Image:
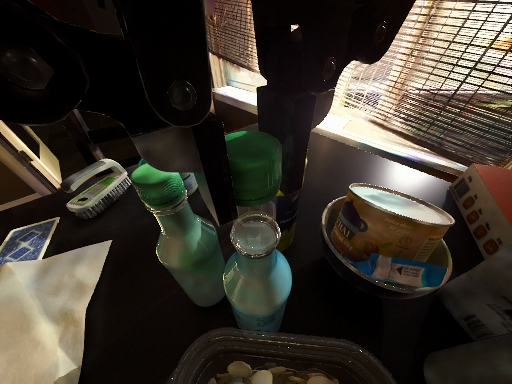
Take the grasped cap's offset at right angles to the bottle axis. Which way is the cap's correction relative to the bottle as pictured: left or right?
Right

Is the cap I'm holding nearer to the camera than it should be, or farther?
It's farther than it should be.

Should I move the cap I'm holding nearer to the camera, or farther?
I should move it nearer.
